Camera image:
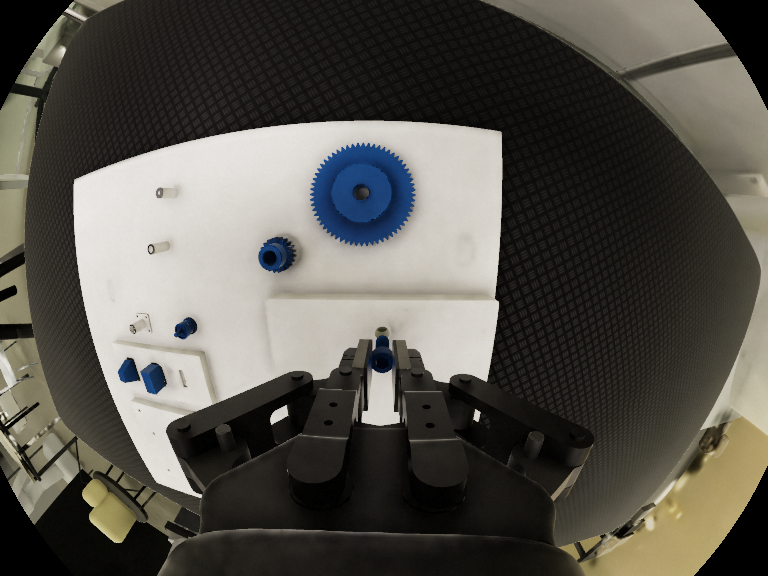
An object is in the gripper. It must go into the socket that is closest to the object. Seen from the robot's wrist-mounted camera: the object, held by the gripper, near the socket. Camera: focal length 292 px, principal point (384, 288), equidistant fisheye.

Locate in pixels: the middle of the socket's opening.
(382, 333)
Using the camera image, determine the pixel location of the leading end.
(382, 340)
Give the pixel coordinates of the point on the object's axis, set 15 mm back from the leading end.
(382, 352)
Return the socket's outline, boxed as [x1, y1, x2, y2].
[375, 326, 389, 340]
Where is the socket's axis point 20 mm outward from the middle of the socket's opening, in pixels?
(382, 347)
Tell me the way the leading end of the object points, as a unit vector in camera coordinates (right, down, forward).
[0.00, -0.25, 0.97]
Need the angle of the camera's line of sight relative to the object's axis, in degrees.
25
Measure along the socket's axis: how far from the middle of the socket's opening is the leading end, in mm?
7.6 mm
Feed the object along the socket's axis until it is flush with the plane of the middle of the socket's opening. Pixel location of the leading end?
(382, 335)
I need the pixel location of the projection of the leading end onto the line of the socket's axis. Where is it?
(382, 338)
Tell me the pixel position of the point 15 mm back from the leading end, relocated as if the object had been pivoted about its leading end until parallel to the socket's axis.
(382, 352)
